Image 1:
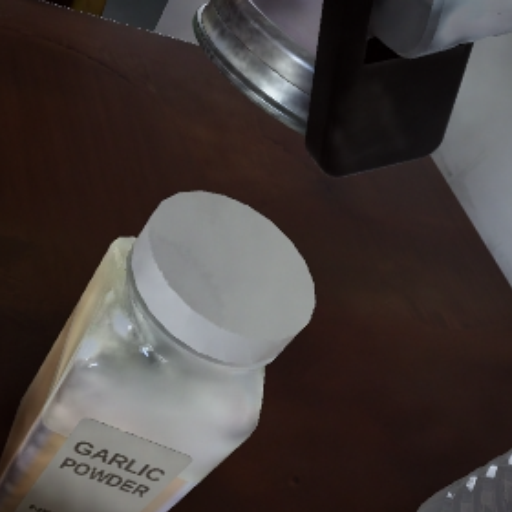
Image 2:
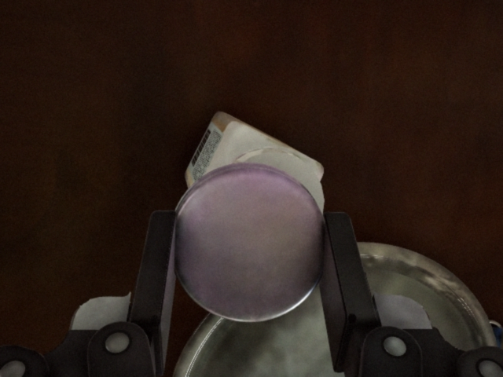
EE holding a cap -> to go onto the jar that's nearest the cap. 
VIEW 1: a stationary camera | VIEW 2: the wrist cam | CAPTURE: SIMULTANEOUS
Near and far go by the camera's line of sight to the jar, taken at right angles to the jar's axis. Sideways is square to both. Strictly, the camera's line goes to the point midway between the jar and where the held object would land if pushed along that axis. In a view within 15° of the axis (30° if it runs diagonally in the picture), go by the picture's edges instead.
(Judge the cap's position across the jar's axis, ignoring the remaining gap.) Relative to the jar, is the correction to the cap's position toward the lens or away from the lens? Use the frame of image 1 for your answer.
Toward the lens
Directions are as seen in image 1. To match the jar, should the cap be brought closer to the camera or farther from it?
Closer
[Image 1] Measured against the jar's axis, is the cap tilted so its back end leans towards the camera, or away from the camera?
Away
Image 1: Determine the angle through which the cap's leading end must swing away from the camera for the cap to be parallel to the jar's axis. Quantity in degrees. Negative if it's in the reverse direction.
7
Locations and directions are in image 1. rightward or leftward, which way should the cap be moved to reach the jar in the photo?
rightward
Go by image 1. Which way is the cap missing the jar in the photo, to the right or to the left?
It's missing it to the left.
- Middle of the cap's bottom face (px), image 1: x=298, y=82
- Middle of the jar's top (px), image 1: x=235, y=260
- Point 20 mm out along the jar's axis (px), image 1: x=288, y=193
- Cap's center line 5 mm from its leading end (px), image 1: x=314, y=59
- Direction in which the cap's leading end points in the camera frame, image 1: [-0.47, 0.66, 0.58]
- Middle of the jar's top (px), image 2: x=271, y=205
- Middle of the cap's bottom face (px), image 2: x=247, y=238
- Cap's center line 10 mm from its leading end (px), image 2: x=250, y=247
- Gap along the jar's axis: 34.1 mm
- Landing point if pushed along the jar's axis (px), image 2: x=232, y=209
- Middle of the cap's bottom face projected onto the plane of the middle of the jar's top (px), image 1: x=211, y=208
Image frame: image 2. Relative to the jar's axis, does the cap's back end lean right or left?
Left
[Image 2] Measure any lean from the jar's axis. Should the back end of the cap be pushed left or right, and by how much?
Right, 6°
